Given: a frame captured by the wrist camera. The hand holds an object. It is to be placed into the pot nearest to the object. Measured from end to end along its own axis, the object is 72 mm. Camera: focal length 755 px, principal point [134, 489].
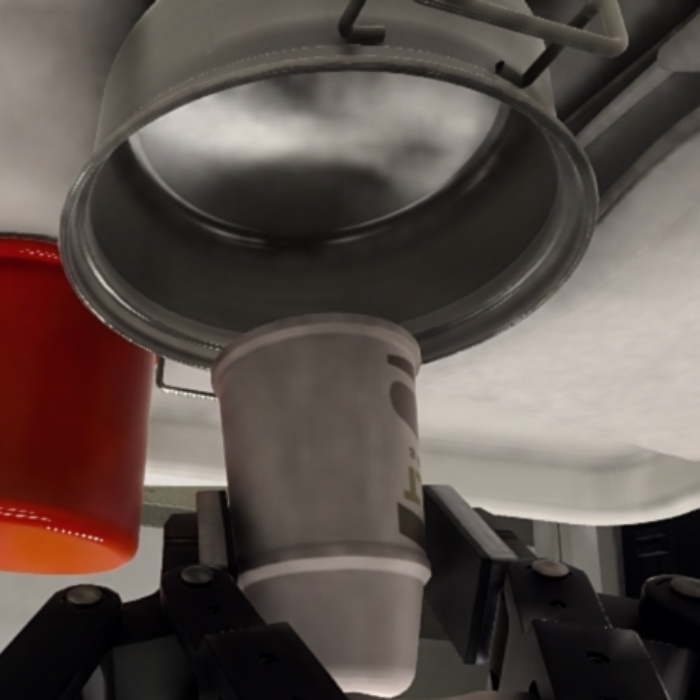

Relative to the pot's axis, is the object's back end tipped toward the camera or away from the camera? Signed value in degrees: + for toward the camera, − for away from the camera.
1.9

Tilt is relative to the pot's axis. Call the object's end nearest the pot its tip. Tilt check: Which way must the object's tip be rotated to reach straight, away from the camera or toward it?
The tip must be rotated 1.9° toward the camera.

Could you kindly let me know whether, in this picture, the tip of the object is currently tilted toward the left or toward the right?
The tip is tilted toward the left.

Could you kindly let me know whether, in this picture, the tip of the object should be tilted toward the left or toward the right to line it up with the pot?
The tip should be tilted toward the right.

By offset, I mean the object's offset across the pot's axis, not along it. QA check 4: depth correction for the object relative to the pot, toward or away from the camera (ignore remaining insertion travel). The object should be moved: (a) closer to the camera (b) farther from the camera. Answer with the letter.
a

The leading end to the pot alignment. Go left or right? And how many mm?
left, 1.6 mm

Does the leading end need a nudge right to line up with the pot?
no
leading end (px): [312, 368]
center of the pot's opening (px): [306, 271]
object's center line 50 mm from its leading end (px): [330, 585]
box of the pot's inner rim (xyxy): [67, 74, 585, 378]
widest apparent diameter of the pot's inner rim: 520 px
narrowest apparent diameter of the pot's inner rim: 302 px
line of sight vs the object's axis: 61.5°
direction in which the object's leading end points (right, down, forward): [0.01, -0.94, 0.34]
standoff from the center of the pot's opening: 8.4 mm
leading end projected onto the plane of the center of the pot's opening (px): [313, 335]
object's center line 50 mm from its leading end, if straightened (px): [307, 587]
